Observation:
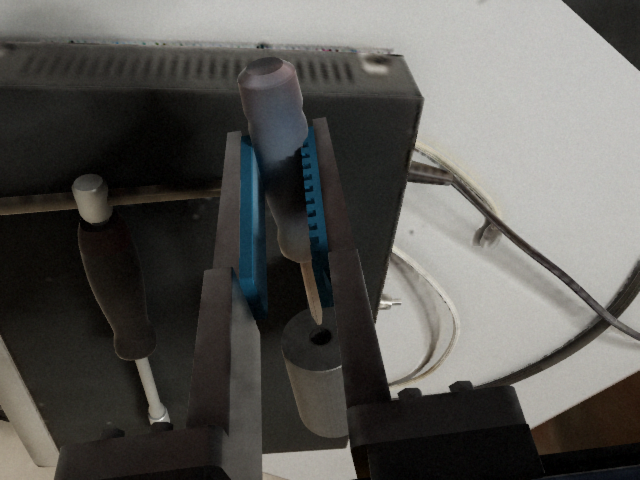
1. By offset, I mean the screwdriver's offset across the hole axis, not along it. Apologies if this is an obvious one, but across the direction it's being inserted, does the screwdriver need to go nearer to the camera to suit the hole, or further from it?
nearer
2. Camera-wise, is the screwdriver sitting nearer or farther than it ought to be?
farther
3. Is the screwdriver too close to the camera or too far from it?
Too far
